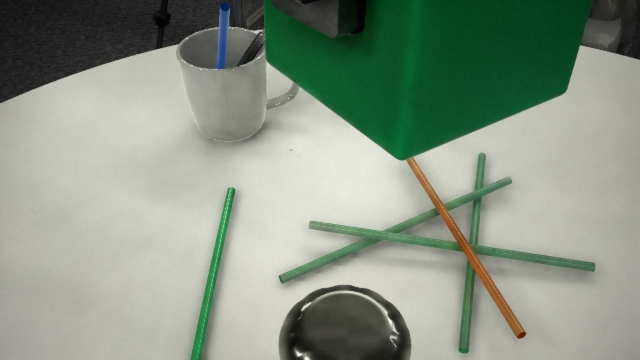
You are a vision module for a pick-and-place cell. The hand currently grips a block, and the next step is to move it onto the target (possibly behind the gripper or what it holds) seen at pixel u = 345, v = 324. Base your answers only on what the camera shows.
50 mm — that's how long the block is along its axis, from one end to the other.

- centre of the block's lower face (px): [410, 79]
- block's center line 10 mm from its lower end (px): [415, 38]
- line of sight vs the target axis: 37°
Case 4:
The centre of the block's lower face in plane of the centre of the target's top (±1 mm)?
no
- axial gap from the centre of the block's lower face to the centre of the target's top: 87 mm
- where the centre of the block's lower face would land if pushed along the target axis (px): [387, 316]
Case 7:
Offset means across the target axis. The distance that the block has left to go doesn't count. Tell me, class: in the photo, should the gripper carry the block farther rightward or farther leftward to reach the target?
It should carry it farther leftward.
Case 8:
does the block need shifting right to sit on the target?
no
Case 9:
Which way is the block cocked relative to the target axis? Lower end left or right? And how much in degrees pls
1° left
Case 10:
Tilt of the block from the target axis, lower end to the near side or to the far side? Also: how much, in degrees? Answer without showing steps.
3° to the near side
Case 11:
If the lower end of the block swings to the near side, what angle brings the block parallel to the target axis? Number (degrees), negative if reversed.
-3
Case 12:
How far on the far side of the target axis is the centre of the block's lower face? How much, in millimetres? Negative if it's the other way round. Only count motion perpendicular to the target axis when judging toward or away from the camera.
5
